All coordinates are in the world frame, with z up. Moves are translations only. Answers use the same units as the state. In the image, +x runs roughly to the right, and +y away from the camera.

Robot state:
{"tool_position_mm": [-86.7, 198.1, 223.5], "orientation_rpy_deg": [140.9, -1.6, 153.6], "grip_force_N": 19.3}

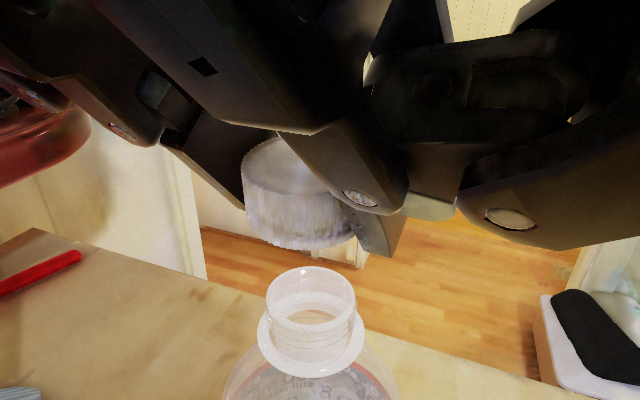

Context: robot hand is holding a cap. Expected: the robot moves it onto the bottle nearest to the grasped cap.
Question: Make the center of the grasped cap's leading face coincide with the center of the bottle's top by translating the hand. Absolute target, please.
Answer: [-86.0, 197.3, 196.6]

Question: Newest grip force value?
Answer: 19.3 N
